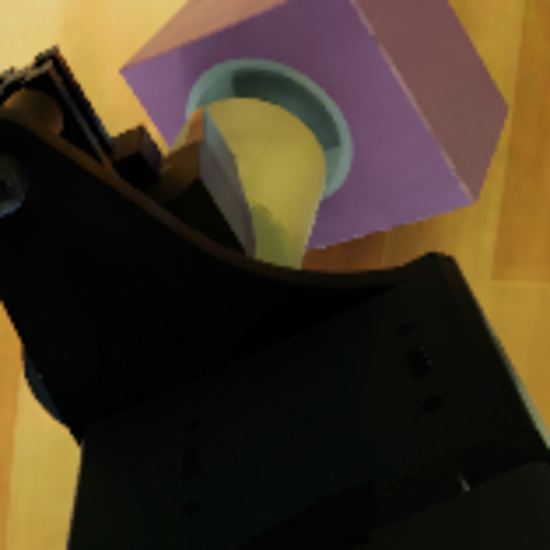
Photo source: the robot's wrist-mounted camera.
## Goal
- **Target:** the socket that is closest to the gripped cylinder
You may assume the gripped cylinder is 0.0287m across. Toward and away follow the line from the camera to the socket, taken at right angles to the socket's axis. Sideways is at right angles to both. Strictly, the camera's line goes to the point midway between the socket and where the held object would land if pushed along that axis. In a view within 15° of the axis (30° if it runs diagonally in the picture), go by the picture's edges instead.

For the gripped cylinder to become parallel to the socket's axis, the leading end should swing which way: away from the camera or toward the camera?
Toward

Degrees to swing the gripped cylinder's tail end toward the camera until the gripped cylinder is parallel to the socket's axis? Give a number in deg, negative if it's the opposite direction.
-9
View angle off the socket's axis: 41°
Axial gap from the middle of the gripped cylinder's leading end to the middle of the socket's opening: 7.1 mm
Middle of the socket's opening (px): [267, 135]

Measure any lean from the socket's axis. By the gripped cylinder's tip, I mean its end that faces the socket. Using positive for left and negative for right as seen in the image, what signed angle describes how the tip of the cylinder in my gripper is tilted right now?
7°

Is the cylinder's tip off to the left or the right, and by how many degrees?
The left, 7°
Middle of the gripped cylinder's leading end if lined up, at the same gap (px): [252, 156]

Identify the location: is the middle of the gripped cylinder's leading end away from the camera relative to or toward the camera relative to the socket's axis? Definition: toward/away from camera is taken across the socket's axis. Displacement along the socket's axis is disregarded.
Away

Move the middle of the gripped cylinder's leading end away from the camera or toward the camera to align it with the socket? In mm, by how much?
Toward, 2.3 mm
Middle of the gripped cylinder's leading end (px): [249, 165]
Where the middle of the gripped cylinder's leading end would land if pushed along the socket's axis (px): [264, 144]
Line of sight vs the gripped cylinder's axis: 35°
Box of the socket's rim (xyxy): [196, 68, 341, 198]
